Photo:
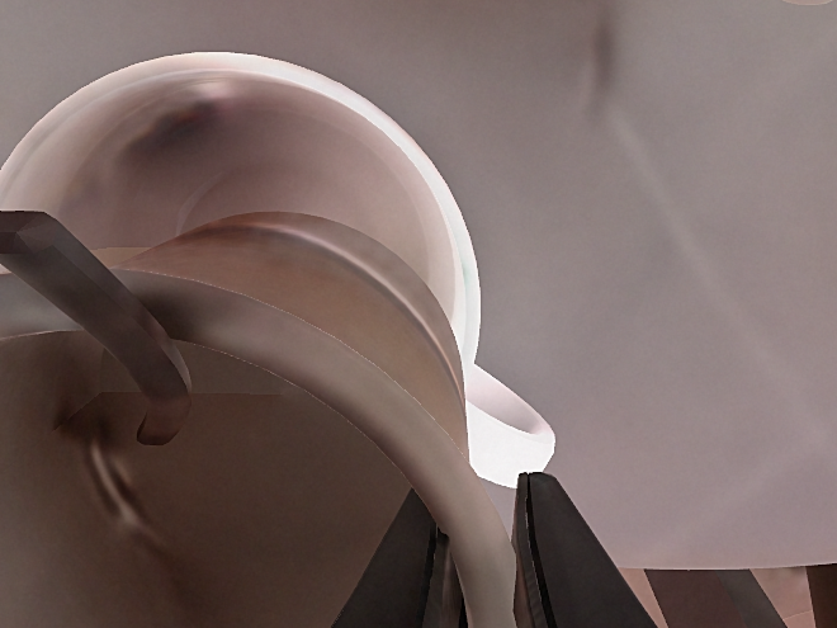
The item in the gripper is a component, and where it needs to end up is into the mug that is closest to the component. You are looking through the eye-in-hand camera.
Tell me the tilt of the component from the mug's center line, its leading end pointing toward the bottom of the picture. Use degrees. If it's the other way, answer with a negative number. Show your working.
Leading end at (282, 390)
50 mm back along its center line: (209, 515)
If it were straight, that would be at (216, 511)
The difference has a component of 3.7 px toward the bottom of the picture
At about 6.71 px/mm, that's 3.7 / 6.71 = 0.6 mm
Its back end leans asin(0.6 / 50) = 1° that way, so its leading end points toward the top of the picture
Final answer: -1
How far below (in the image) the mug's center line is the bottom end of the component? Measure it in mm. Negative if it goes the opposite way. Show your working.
Leading end at (282, 390), mug at (228, 312)
Gap along the axis ≈ 8.2 mm
Pushed straight in, it lands at (289, 377)
Its miss has a component of 66.2 px toward the bottom of the picture
Scale that way ≈ 4.76 px/mm
Offset = 66.2 / 4.76 = 13.9 mm
Final answer: +13.9
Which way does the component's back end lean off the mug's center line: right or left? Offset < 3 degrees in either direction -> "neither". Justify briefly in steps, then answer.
Leading end at (282, 390)
50 mm back along its center line: (209, 515)
If it were straight, that would be at (216, 511)
The difference has a component of 6.6 px left
At about 7.32 px/mm, that's 6.6 / 7.32 = 0.9 mm
Its back end leans asin(0.9 / 50) = 1° that way, so its leading end points right
Final answer: neither
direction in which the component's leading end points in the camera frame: [-0.03, -0.20, 0.98]
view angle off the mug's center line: 20 degrees
